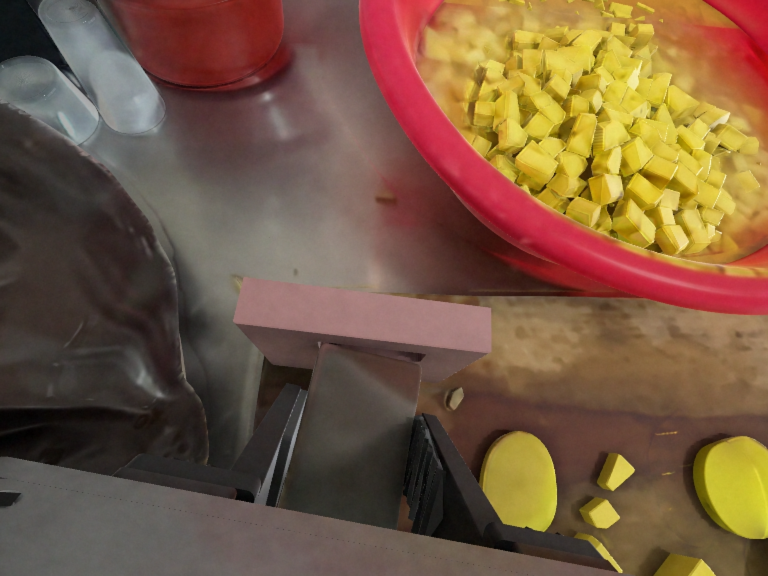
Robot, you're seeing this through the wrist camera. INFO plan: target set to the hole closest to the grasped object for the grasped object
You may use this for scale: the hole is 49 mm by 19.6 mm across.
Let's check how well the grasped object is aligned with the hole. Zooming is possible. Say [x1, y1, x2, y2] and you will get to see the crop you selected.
[230, 270, 500, 540]
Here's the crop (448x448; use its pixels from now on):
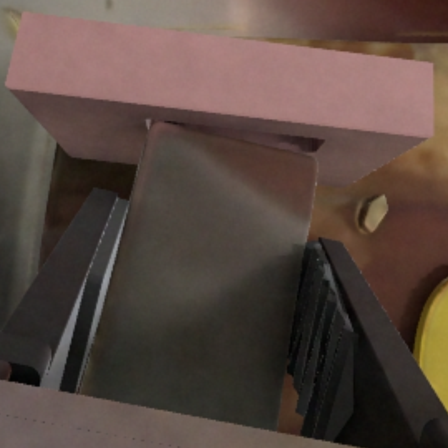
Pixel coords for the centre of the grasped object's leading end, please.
(233, 143)
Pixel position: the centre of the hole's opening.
(234, 136)
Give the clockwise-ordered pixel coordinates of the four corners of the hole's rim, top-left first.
(145, 118), (327, 139), (314, 152), (148, 133)
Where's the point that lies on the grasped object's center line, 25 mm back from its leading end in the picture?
(214, 235)
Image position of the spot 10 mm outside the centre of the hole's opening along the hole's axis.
(230, 172)
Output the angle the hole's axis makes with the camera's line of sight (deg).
78
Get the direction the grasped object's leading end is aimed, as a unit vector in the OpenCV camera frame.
[0.18, -0.89, 0.42]
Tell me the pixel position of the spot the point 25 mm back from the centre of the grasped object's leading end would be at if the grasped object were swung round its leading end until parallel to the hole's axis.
(223, 237)
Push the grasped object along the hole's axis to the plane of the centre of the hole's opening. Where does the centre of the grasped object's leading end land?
(234, 136)
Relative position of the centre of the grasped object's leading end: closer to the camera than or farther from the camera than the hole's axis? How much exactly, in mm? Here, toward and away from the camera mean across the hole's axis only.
0.5 mm closer
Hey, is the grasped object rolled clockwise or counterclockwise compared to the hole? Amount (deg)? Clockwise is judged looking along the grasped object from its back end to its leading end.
7 degrees clockwise
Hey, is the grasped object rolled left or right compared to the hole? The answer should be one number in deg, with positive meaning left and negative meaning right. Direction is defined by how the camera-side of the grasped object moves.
-7
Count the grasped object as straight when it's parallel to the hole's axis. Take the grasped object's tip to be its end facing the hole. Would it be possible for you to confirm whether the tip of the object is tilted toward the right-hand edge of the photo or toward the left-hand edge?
It is tilted toward the right-hand edge.
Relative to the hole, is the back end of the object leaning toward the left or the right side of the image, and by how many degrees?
Toward the left side, 5 degrees
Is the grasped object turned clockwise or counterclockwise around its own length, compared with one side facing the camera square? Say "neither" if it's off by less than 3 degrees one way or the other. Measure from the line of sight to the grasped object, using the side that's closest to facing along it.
clockwise
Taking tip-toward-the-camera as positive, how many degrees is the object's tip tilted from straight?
-3 degrees
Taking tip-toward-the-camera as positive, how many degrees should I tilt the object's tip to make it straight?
3 degrees
